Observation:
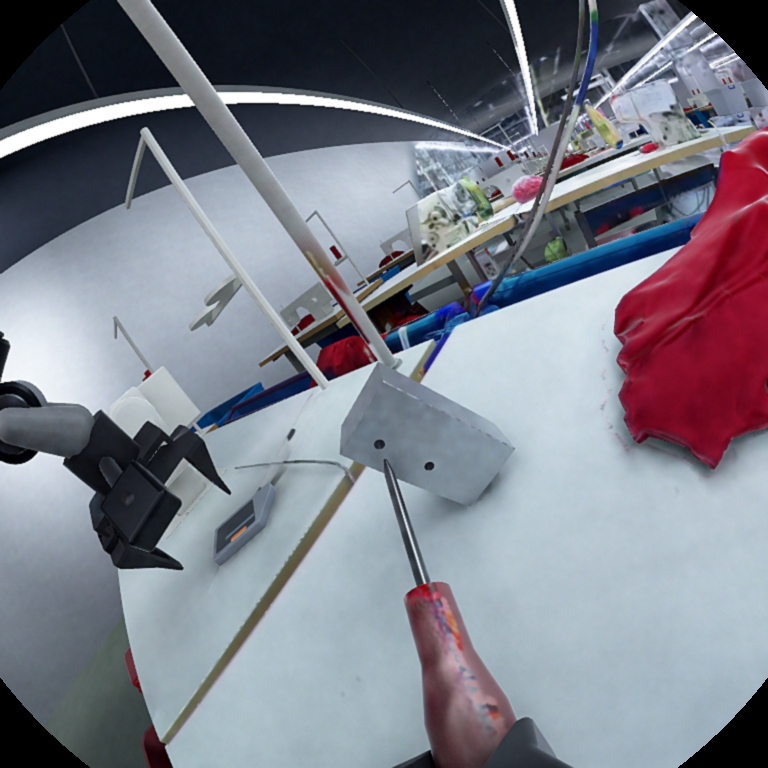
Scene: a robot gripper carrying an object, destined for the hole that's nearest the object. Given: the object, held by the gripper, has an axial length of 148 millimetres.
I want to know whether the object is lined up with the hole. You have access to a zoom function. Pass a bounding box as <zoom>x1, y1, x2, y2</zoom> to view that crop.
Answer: <zoom>340, 430, 440, 530</zoom>
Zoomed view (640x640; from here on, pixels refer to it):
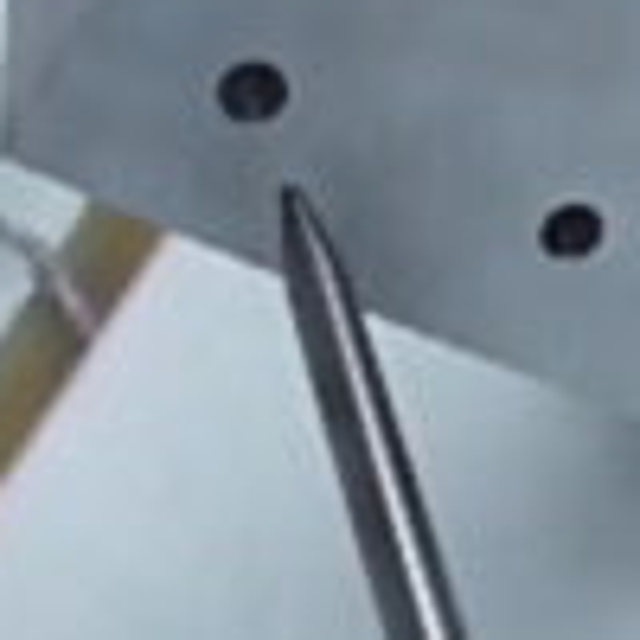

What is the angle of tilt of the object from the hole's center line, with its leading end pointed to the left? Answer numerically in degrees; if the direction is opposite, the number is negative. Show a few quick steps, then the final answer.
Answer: Leading end at [290, 193]
30 mm back along its center line: [369, 457]
If it were straight, that would be at [332, 442]
The difference has a component of 34.5 px to the right
At about 15.67 px/mm, that's 34.5 / 15.67 = 2.2 mm
Its back end leans asin(2.2 / 30) = 4° that way, so its leading end points to the left
Answer: 4

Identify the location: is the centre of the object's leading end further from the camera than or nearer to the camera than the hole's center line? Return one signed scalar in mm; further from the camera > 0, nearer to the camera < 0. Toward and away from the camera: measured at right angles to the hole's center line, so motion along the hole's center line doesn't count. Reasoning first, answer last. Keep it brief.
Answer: Leading end at [290, 193], hole at [252, 92]
Gap along the axis ≈ 2.2 mm
Pushed straight in, it lands at [287, 178]
Its miss has a component of 90.3 px further from the camera
Scale that way ≈ 11.23 px/mm
Offset = 90.3 / 11.23 = 8.0 mm
Answer: 8.0

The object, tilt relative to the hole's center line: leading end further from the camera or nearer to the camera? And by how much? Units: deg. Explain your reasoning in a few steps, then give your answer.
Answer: If it were straight, the object would be seen about 33° from end-on
It's seen about 37° from end-on
Its back end leans 37 - 33 = 4° further from the camera, so its leading end points nearer to the camera
Answer: 4° nearer
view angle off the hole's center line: 30°
